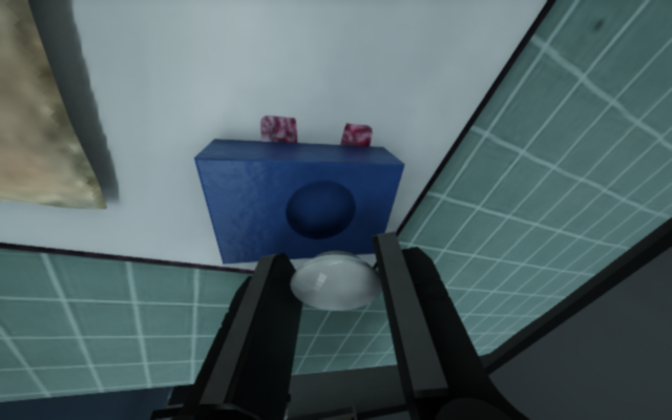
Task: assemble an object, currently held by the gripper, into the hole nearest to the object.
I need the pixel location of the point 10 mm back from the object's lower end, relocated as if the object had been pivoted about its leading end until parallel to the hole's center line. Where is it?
[343, 293]

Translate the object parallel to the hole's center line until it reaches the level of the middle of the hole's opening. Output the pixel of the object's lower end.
[322, 212]

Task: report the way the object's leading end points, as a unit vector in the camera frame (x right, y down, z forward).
[0.01, -0.64, 0.77]

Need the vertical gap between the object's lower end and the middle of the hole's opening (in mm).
34.8 mm

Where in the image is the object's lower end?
[336, 268]

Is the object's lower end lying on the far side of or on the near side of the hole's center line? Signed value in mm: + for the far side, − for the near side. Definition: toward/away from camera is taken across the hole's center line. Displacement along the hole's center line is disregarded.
+0.2

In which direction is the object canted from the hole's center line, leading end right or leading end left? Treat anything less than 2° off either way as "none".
right

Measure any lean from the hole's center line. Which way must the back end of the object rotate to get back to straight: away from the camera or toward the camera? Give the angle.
Toward the camera, 4°

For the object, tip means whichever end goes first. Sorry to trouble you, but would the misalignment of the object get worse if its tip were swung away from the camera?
No

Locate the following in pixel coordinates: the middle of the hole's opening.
[321, 212]

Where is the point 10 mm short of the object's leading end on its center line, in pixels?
[336, 296]
